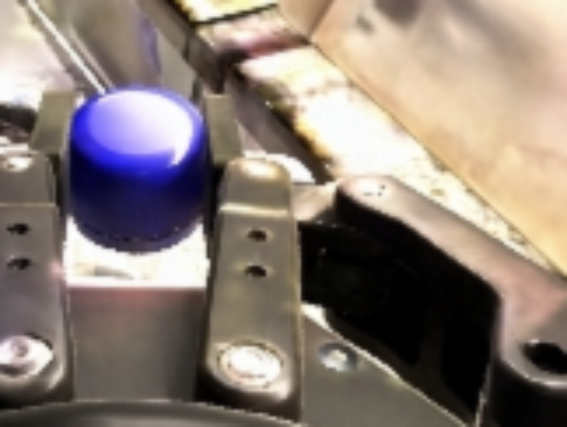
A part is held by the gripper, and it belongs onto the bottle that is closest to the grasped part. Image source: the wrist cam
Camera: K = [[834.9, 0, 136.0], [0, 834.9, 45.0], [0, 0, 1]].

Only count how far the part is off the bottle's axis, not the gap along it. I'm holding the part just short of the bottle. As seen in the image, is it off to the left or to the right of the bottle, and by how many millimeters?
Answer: To the right, 2.5 mm
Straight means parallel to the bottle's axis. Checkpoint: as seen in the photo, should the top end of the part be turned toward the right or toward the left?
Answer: right
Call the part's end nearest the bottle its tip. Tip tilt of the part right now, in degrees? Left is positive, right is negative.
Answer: -8°
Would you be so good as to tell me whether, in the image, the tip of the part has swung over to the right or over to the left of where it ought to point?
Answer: It has swung 8° over to the right.
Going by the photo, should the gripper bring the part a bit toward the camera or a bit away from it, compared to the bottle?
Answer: A bit away from the camera, 3.9 mm.
